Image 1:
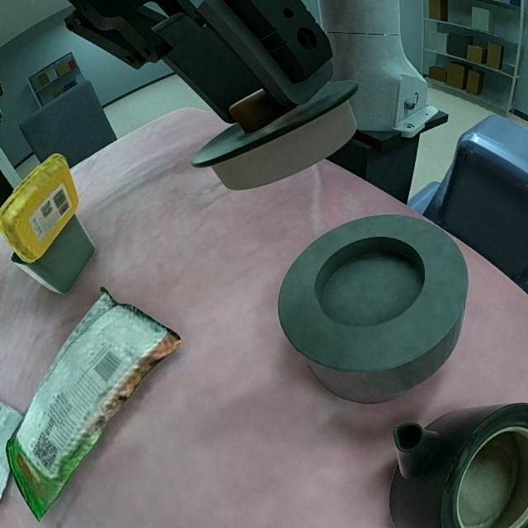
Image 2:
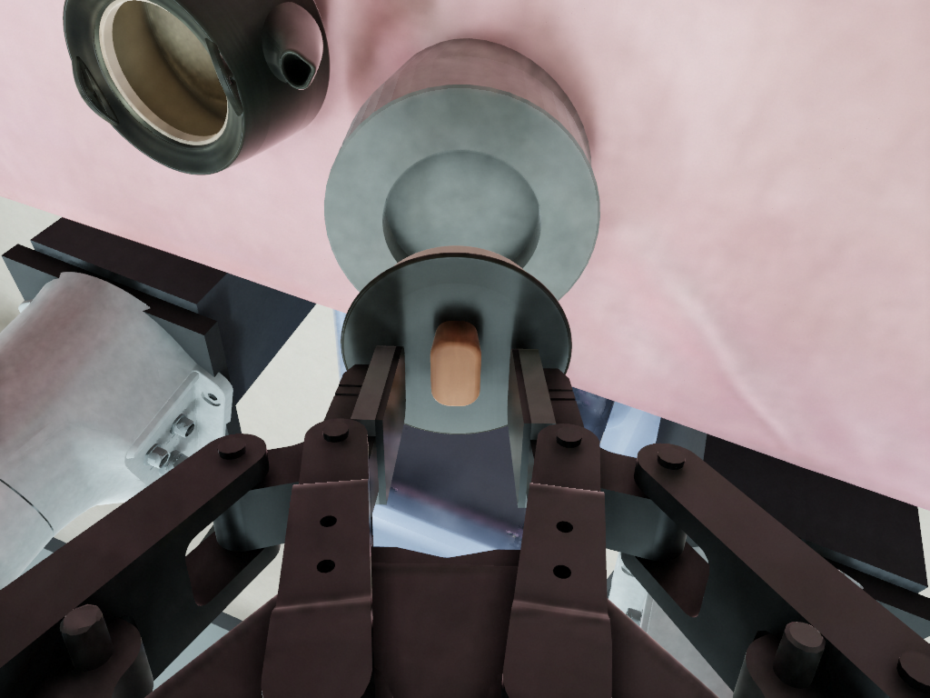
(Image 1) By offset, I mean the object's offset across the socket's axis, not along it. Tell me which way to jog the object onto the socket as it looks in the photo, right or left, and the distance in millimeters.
Right, 10 millimeters

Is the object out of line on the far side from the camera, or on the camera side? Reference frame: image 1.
On the camera side, 7 mm.
